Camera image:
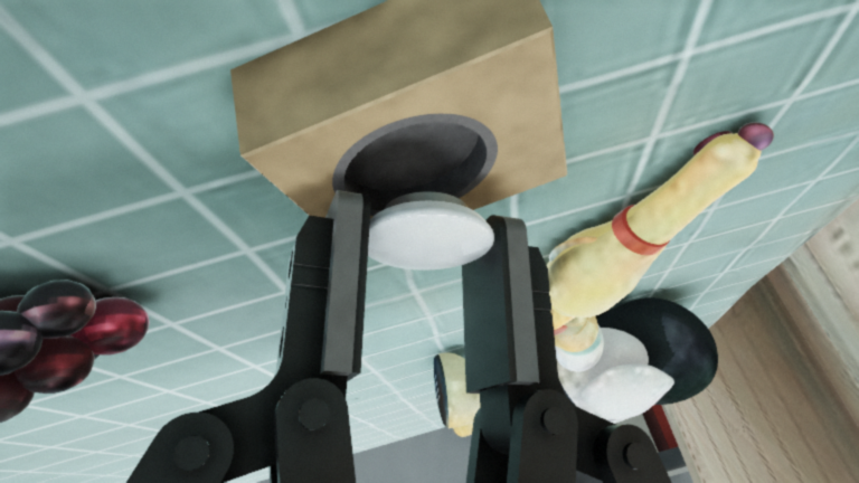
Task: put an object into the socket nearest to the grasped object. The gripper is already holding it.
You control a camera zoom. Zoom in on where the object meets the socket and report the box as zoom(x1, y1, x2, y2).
zoom(290, 60, 560, 330)
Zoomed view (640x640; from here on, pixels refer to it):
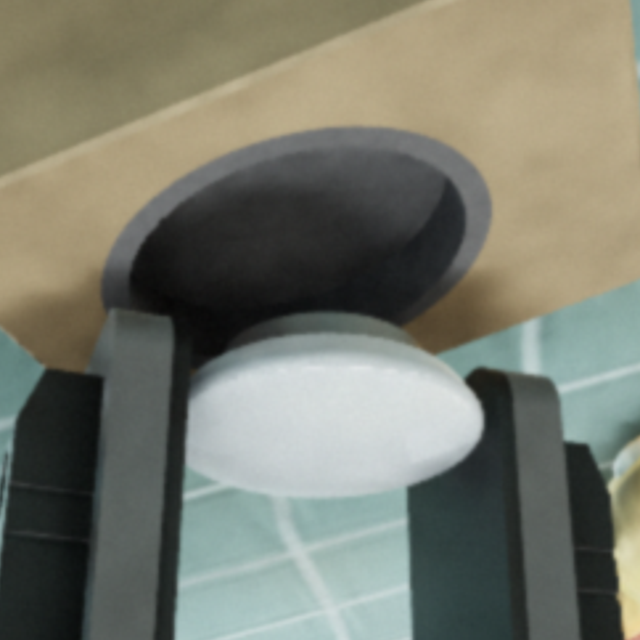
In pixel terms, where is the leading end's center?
(322, 363)
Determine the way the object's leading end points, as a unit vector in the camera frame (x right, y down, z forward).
[-0.02, -0.91, 0.42]
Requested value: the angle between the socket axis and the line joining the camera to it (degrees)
56
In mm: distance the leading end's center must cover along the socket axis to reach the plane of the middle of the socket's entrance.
8 mm
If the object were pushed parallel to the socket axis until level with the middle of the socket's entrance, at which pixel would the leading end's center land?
(303, 298)
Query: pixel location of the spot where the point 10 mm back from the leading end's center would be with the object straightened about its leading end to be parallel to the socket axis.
(349, 455)
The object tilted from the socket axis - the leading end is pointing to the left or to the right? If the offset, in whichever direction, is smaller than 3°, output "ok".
Right
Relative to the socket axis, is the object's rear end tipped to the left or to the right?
Left
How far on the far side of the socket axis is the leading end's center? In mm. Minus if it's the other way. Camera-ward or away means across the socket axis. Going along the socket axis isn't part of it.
6
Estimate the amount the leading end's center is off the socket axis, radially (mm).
6
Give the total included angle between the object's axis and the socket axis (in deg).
13
